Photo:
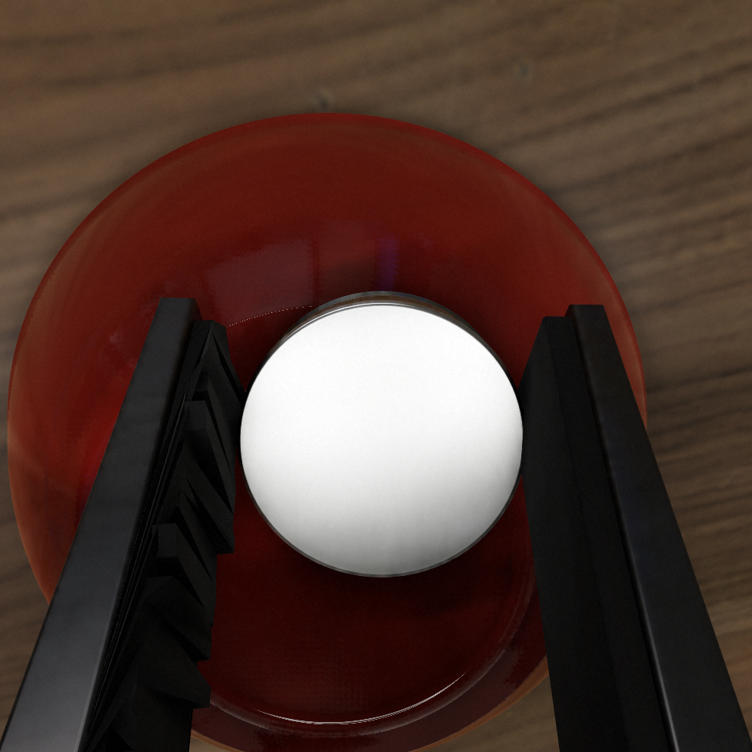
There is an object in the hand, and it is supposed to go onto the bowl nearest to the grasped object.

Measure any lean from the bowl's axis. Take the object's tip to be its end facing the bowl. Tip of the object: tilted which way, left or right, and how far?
3.5° to the right

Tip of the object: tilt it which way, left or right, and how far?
3.5° to the left

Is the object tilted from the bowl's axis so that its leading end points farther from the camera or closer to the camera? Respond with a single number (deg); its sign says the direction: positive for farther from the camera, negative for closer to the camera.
+1.8

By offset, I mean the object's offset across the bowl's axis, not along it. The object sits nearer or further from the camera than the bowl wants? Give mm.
Nearer, 26.3 mm.
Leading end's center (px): [381, 420]
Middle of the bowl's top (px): [338, 567]
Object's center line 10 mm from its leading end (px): [381, 441]
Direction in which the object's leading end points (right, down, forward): [-0.01, -0.23, 0.97]
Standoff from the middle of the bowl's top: 4.3 mm
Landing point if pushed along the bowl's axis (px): [379, 412]
